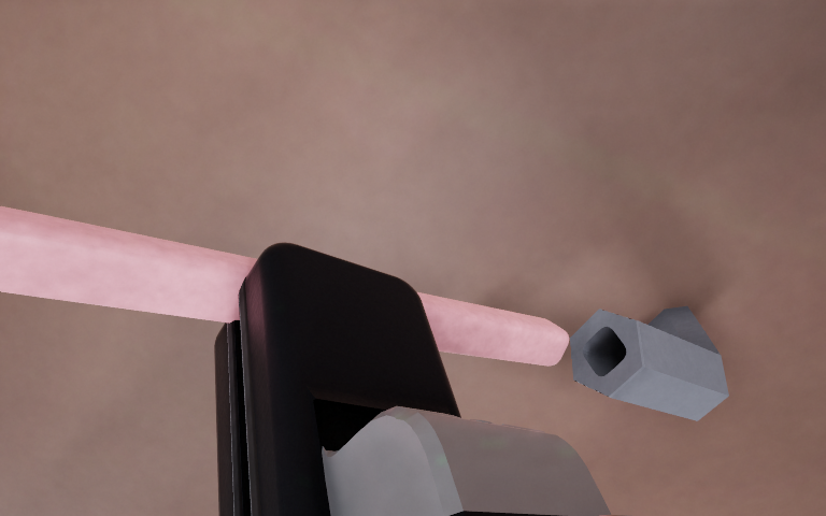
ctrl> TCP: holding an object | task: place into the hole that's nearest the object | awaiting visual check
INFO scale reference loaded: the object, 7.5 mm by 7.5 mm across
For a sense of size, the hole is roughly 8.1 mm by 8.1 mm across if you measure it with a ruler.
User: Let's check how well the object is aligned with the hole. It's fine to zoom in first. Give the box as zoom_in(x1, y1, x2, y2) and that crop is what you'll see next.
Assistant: zoom_in(430, 200, 660, 430)
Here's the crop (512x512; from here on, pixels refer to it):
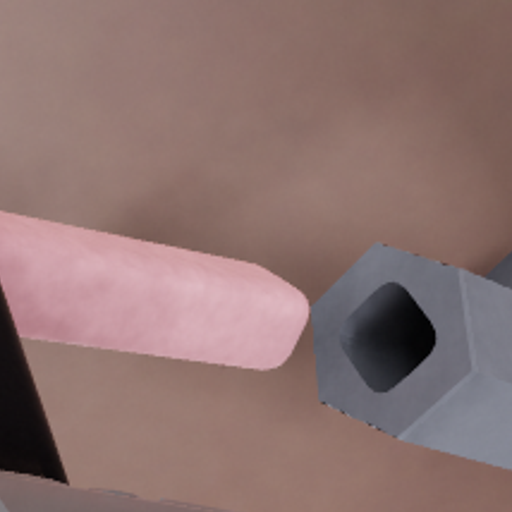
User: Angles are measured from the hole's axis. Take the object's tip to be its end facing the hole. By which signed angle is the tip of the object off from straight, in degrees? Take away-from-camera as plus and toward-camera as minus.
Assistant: +5.2°
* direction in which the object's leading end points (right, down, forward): [0.75, 0.20, 0.63]
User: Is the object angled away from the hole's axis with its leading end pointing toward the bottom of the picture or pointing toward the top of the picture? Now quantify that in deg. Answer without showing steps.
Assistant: up, 5.0°
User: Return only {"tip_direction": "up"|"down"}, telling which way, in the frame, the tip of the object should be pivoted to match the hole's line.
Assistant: {"tip_direction": "down"}
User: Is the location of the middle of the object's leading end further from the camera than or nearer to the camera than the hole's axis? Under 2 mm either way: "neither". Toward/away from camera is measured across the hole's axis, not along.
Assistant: further
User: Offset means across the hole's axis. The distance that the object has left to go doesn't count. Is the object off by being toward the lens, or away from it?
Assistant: Away from the lens, 3 mm.
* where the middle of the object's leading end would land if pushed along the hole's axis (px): (353, 344)
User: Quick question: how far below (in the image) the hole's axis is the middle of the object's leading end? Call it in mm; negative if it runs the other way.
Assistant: 2
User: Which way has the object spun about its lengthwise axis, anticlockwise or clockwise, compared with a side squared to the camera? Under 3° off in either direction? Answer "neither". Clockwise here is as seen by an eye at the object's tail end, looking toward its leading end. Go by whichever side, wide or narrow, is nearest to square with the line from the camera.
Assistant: clockwise
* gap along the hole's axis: 11 mm
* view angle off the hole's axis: 35.8°
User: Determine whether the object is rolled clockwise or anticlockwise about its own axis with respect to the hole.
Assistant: anticlockwise
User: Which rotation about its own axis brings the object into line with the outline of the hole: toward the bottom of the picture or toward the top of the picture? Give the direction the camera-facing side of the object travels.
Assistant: down
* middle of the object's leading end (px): (277, 319)
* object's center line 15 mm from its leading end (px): (161, 299)
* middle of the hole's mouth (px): (386, 336)
